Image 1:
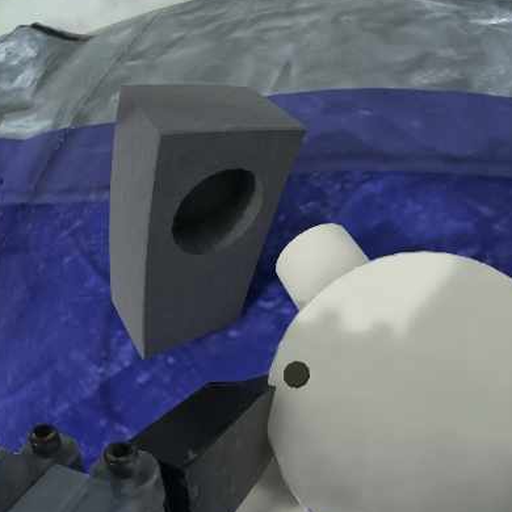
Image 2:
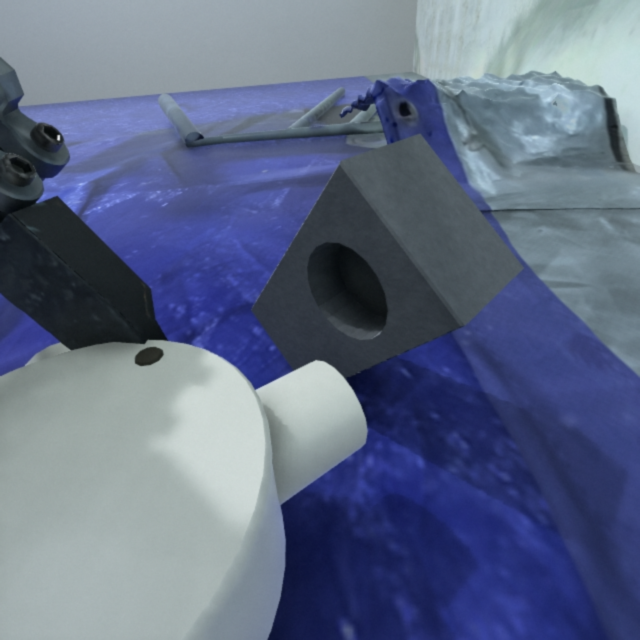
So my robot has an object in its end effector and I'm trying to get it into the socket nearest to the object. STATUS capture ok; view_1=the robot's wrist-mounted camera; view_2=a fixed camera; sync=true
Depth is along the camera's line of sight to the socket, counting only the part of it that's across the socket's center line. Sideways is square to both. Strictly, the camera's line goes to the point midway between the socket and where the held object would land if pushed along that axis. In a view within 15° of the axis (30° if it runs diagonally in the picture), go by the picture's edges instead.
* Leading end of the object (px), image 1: x=311, y=252
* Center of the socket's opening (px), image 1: x=219, y=214
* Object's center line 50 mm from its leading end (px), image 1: x=408, y=391
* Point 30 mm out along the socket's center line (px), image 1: x=282, y=287
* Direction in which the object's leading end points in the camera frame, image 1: [-0.53, -0.74, 0.42]
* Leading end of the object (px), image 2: x=336, y=402
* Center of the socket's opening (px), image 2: x=343, y=293
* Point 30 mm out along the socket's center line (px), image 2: x=257, y=348
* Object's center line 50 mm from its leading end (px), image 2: x=132, y=523
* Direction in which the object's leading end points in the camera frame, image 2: [0.81, -0.36, 0.46]
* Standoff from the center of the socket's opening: 18.9 mm
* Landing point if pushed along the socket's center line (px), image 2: x=381, y=363
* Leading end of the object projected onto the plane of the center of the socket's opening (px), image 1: x=275, y=215
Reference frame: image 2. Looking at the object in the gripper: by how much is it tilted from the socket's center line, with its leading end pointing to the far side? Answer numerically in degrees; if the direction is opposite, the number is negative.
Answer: -3
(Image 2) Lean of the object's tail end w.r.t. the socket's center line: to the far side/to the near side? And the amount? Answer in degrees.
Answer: Far side, 3 deg
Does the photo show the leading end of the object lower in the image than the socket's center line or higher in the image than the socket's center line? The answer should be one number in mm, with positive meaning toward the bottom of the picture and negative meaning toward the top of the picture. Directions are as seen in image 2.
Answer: 22.3
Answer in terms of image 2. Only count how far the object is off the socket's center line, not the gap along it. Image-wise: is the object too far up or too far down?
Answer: Too far down
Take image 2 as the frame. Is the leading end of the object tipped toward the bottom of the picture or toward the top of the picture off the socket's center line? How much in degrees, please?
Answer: Down, 9 deg
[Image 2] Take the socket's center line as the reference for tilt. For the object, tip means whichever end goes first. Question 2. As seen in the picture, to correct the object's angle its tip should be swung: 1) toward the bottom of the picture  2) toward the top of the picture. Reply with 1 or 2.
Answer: 2
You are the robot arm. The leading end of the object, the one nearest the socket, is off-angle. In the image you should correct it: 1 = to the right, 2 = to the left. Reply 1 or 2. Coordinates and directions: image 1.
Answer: 2
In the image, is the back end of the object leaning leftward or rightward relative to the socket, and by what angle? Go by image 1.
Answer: Leftward, 9°
